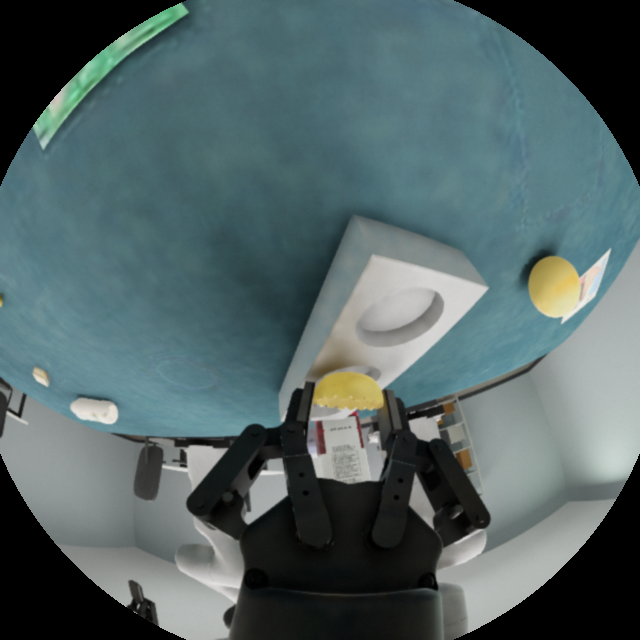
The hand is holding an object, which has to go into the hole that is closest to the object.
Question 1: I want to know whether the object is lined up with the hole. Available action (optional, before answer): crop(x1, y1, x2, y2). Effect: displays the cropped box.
crop(300, 300, 430, 430)
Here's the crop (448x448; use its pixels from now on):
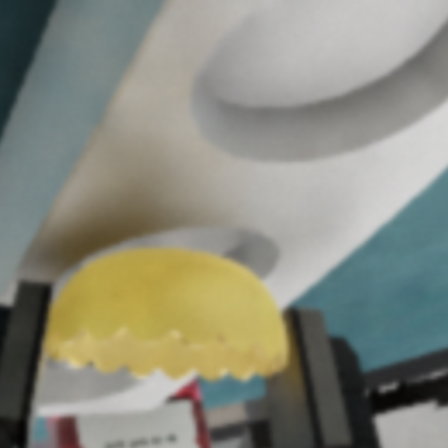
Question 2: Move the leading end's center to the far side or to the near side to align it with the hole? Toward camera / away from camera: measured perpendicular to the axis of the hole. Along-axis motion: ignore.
far side
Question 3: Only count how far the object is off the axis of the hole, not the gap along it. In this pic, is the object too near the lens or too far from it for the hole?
Too near
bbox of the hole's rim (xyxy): [53, 226, 280, 323]
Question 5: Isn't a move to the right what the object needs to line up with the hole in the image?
No
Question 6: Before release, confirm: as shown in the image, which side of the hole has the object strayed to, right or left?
Right
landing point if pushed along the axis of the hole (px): (168, 249)
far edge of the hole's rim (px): (175, 317)
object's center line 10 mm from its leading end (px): (168, 314)
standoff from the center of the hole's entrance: 3.5 mm
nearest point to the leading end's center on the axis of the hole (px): (170, 295)
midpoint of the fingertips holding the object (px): (164, 345)
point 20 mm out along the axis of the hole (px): (184, 366)
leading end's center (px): (172, 265)
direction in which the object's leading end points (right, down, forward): [0.11, -0.87, 0.47]
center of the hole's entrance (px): (167, 280)
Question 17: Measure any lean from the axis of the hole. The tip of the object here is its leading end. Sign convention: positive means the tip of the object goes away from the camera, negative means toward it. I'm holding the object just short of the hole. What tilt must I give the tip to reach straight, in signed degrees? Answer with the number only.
7
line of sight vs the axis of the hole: 68°
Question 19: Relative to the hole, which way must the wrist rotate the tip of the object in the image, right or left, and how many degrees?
Left, 15 degrees
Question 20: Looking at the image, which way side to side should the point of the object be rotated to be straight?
Left
